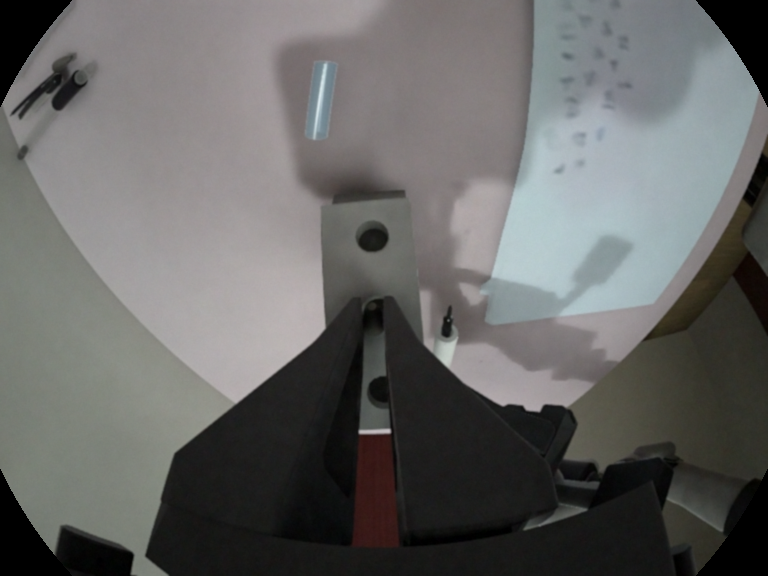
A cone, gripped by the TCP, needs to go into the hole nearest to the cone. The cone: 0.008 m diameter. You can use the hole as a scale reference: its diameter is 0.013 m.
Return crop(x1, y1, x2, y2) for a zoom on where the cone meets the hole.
crop(320, 270, 420, 370)
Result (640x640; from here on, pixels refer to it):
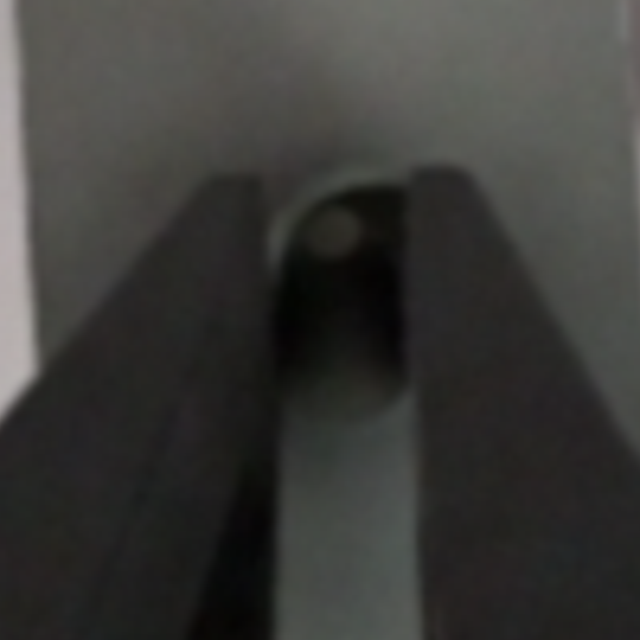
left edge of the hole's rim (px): (257, 278)
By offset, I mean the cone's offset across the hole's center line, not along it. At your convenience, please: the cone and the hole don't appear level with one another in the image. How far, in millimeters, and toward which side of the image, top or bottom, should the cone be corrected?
Toward the top, 4.8 mm
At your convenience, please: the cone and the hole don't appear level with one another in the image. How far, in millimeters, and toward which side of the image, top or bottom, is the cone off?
Toward the bottom, 4.8 mm
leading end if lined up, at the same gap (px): (368, 277)
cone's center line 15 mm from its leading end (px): (331, 241)
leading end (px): (344, 361)
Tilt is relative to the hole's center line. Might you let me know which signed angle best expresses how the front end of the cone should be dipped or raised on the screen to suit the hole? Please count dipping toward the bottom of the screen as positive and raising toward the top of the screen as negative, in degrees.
-23°
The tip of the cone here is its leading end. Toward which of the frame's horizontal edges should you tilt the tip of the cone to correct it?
Toward the top edge
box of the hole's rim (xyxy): [257, 167, 483, 390]
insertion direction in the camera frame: [0.03, 0.13, 0.99]
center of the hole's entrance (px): (370, 278)
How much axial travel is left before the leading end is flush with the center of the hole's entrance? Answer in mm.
Unclear when looking along the axis: probably 0 to 8 mm. A look from the side would help.
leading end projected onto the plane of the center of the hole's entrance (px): (346, 361)
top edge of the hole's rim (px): (370, 165)
